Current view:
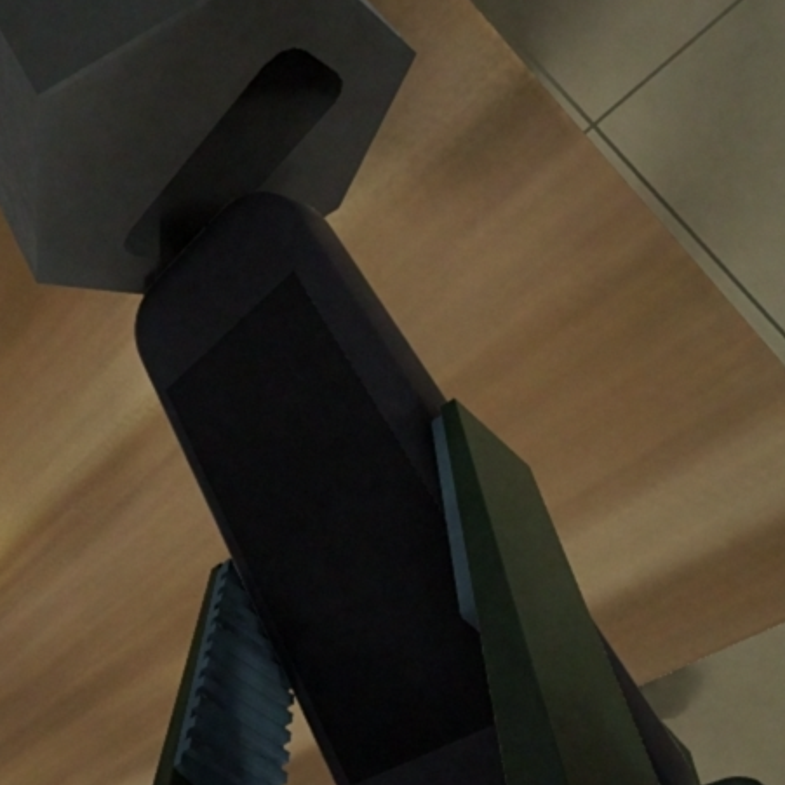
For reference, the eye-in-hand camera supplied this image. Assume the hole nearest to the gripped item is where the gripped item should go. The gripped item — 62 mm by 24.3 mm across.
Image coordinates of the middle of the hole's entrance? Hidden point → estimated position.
(230, 168)
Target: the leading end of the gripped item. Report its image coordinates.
(207, 250)
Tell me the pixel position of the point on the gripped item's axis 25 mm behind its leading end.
(247, 322)
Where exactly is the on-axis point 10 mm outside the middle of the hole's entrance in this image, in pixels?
(250, 197)
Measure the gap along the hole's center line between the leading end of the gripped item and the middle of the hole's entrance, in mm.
4 mm
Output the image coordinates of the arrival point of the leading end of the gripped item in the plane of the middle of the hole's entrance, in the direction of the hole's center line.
(201, 240)
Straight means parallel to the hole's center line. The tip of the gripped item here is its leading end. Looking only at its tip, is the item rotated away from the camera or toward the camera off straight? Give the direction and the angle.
Away from the camera, 2°
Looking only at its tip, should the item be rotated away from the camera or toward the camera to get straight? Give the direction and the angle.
Toward the camera, 2°
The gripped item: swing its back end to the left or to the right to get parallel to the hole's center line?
right
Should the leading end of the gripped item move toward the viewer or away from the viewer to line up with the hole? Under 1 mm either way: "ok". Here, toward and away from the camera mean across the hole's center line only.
toward
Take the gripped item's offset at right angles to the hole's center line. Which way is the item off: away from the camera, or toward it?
away
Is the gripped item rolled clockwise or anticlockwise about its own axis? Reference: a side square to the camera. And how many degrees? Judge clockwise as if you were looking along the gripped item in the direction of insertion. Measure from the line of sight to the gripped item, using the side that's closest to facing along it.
anticlockwise, 30 degrees
